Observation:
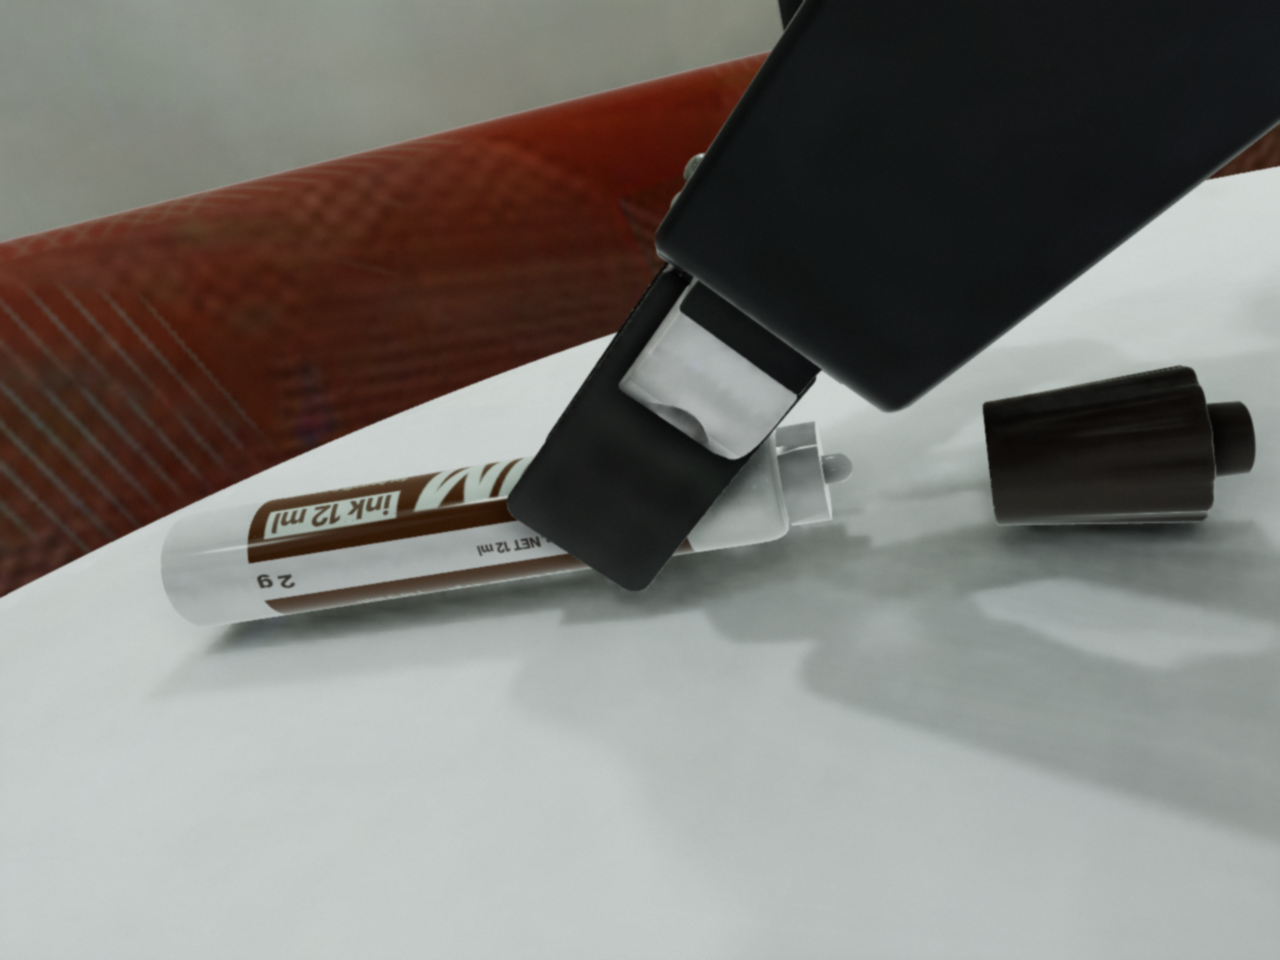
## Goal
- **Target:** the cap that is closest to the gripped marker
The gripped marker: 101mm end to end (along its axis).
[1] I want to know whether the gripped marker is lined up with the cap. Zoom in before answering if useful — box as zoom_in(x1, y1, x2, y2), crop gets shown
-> zoom_in(640, 210, 1050, 620)
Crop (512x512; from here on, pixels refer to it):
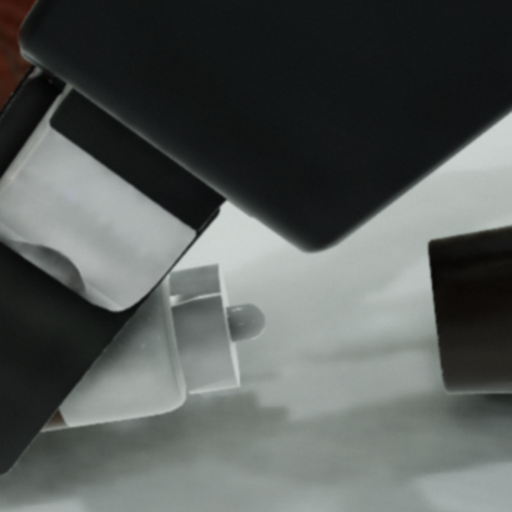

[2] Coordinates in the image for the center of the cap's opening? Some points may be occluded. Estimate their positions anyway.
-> (436, 317)

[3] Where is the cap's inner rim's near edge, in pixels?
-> (436, 317)

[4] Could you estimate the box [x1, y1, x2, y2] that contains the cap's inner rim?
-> [428, 247, 443, 386]

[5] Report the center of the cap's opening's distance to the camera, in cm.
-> 13.2 cm

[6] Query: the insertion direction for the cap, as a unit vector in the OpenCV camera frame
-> [0.94, -0.11, -0.33]

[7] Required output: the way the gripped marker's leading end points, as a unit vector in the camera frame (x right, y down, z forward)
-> [0.96, -0.16, -0.23]

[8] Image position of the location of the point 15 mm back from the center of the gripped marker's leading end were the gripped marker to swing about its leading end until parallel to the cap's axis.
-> (128, 333)

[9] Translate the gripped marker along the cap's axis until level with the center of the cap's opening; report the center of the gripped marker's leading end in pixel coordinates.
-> (434, 300)

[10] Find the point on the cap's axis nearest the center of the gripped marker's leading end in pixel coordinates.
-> (269, 334)

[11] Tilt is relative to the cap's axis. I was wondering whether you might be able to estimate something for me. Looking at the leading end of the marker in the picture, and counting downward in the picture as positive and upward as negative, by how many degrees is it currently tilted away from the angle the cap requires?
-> -3°

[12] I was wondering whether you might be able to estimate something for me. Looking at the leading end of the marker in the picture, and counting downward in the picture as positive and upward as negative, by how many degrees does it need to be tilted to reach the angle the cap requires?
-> +3°

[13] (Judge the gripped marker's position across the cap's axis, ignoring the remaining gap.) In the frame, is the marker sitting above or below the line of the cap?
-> Above

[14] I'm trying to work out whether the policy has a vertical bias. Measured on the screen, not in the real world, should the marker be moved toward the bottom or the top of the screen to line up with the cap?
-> Bottom

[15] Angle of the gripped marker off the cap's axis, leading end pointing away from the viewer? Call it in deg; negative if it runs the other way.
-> 6

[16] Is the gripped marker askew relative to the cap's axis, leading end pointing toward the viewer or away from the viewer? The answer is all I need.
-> Away

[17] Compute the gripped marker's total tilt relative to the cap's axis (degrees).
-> 7°
